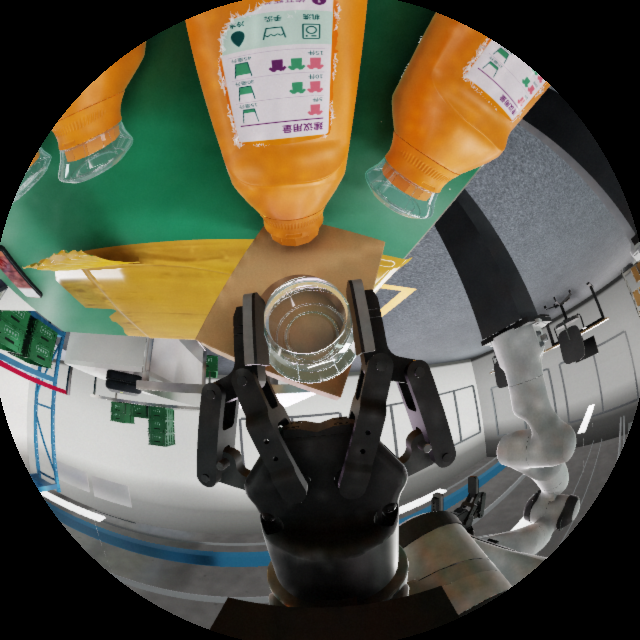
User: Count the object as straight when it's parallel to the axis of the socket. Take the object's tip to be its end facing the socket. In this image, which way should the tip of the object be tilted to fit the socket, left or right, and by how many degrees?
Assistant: Left, 4 degrees

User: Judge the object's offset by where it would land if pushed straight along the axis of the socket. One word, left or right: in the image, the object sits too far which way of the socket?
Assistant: right

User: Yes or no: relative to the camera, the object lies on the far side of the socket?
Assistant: No
